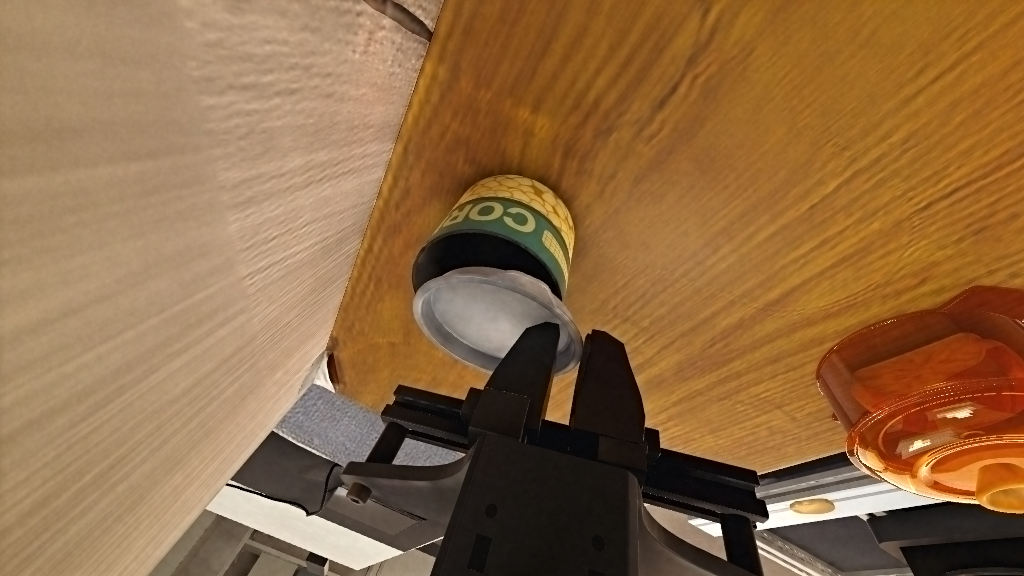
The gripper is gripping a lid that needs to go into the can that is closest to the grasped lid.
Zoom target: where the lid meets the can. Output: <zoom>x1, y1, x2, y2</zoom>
<zoom>350, 170, 670, 490</zoom>
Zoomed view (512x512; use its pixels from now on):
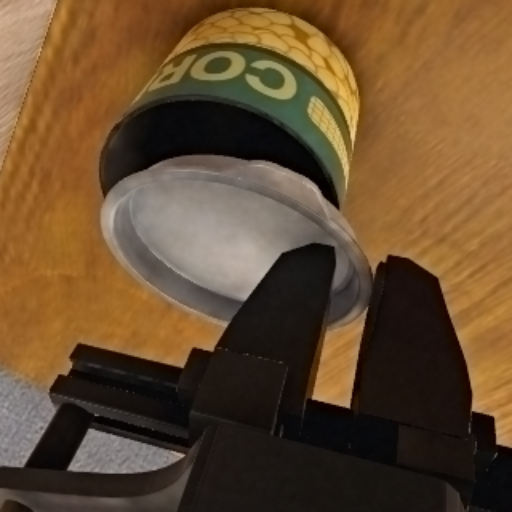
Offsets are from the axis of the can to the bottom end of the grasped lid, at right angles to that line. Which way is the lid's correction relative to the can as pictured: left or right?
Left
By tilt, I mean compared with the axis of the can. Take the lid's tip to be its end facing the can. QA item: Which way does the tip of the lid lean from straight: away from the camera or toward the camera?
The tip leans 11° toward the camera.
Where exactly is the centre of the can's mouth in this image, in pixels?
(216, 204)
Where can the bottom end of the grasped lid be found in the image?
(241, 238)
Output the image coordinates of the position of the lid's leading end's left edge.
(129, 195)
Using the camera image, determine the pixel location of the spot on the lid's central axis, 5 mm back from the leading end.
(235, 255)
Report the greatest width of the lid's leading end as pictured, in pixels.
242
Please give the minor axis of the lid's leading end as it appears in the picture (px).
132
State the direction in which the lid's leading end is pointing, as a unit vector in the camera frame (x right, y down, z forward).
[0.26, -0.74, 0.62]
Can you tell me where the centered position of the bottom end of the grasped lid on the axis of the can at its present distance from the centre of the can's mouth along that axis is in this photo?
(206, 226)
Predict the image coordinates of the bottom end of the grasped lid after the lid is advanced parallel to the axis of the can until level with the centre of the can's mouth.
(249, 216)
